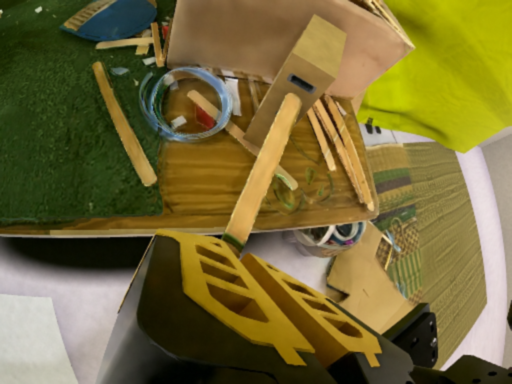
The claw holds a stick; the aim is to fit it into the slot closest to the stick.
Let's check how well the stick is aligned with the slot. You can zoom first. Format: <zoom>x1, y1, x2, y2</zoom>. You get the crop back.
<zoom>250, 50, 350, 150</zoom>
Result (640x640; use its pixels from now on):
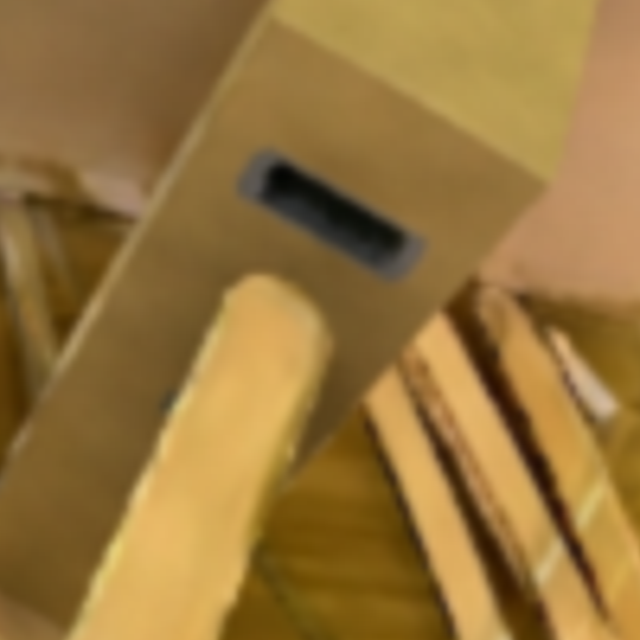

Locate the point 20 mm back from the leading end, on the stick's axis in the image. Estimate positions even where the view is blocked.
(215, 474)

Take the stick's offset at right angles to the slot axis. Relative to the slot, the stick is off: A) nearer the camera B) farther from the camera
B

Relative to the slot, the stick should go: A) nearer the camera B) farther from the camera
A

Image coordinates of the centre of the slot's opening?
(331, 216)

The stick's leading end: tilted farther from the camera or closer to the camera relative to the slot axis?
Closer

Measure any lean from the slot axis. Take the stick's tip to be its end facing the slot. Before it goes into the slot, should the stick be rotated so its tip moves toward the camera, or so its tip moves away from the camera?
It should be rotated so its tip moves away from the camera.

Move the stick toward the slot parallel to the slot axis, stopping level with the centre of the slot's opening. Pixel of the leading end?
(311, 251)

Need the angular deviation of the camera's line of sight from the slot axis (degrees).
39

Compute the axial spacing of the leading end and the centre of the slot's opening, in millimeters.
5.4

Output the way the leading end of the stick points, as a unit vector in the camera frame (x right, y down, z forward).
[0.37, -0.88, 0.31]

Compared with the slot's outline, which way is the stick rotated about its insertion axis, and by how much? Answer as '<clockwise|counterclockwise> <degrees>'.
clockwise 9

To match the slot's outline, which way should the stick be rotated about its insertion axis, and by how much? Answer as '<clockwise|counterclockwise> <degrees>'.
counterclockwise 9

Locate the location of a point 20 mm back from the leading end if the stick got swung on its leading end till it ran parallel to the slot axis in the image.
(224, 459)

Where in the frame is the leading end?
(294, 290)
